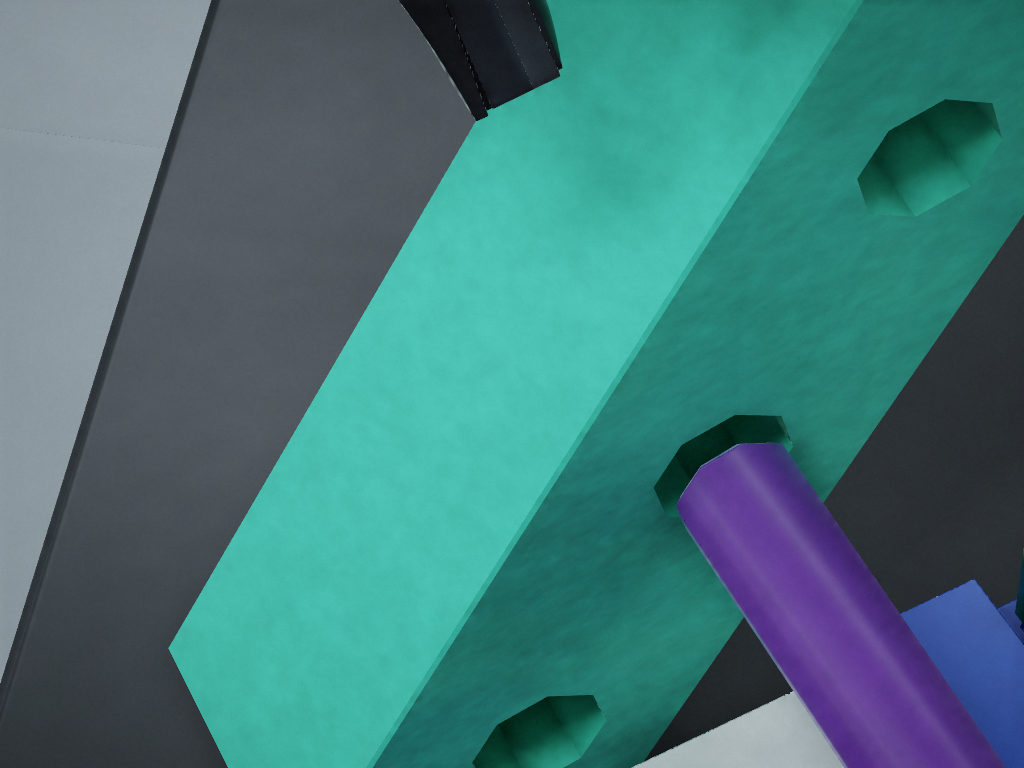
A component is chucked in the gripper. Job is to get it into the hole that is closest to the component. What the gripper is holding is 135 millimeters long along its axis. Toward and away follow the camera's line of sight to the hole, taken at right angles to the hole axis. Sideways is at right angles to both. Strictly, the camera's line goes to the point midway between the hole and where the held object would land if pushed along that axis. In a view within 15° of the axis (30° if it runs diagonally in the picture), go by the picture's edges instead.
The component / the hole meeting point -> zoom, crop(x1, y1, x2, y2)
crop(464, 208, 1024, 768)
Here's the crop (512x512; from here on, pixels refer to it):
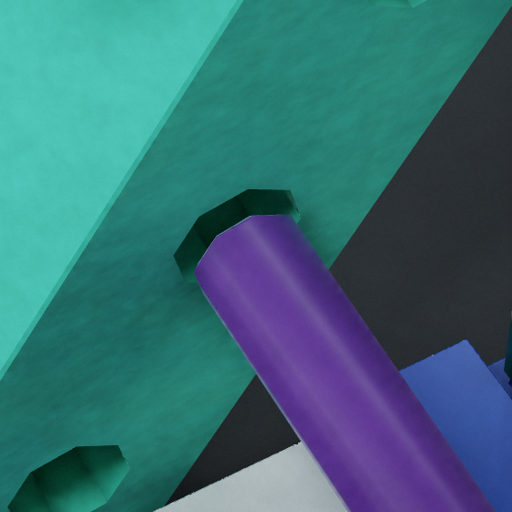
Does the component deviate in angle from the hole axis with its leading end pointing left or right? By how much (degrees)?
Left, 2°
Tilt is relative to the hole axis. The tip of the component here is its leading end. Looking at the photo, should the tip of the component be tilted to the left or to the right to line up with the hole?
To the right.
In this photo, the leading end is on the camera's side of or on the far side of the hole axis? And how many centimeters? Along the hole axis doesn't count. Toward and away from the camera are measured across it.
Camera's side, 0.02 cm
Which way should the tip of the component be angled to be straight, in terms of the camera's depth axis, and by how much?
Away from the camera, 2°
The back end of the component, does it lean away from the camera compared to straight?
Yes
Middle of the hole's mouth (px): [237, 236]
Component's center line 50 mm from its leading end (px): [401, 483]
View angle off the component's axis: 60°
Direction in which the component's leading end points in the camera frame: [-0.46, -0.71, 0.54]
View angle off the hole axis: 58°
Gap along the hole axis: 0.24 cm
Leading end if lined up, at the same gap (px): [244, 247]
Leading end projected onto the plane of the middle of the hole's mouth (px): [235, 236]
